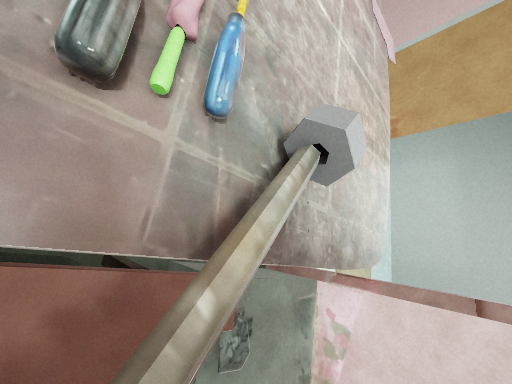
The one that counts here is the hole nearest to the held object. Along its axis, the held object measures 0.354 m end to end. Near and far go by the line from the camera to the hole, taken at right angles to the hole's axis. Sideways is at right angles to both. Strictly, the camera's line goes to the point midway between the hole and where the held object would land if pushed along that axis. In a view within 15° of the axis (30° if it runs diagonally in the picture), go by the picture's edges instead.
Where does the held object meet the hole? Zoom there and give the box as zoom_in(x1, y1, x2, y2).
zoom_in(240, 100, 350, 210)
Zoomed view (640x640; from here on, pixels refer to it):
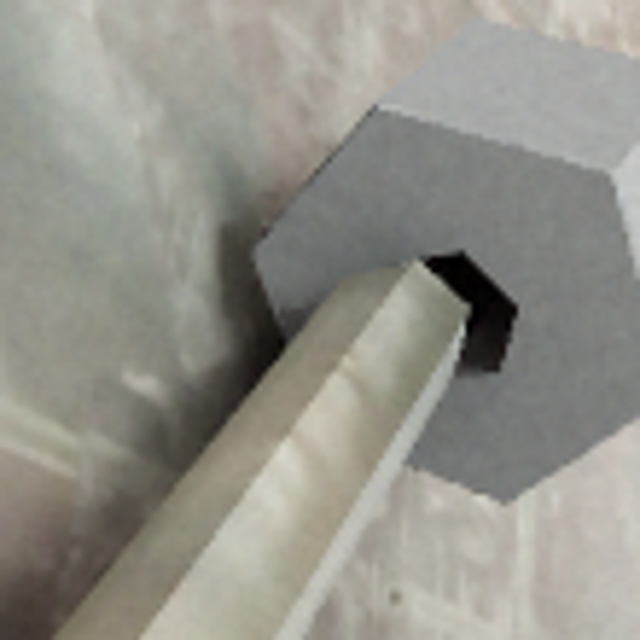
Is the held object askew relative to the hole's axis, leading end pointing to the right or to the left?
left
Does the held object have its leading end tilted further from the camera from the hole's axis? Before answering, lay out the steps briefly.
Leading end at (403, 319)
50 mm back along its center line: (290, 486)
If it were straight, that would be at (244, 497)
The difference has a component of 35.5 px nearer to the camera
At about 5.54 px/mm, that's 35.5 / 5.54 = 6.4 mm
Its tail end leans asin(6.4 / 50) = 7° that way, so its leading end points further from the camera
Final answer: yes
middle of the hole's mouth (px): (445, 319)
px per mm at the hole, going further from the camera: 5.6
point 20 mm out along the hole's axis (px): (390, 383)
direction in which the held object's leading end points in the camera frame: [0.46, -0.54, 0.71]
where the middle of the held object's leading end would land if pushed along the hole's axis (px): (412, 309)
